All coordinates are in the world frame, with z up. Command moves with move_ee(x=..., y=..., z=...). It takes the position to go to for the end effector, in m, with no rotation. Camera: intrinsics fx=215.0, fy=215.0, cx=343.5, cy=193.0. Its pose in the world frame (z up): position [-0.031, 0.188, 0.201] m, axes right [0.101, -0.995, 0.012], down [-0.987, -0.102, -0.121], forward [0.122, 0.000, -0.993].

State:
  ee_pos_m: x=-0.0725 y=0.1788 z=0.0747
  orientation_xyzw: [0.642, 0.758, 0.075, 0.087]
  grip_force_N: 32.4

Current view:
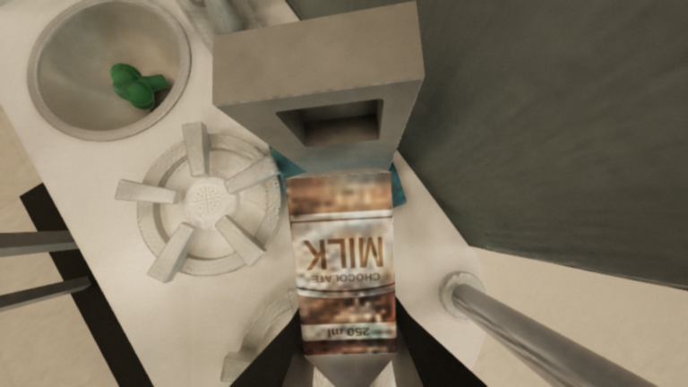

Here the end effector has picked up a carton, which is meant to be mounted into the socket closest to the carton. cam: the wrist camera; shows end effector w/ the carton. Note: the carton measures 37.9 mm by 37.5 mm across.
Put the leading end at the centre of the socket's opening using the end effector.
move_ee(x=-0.0542, y=0.1825, z=0.0774)
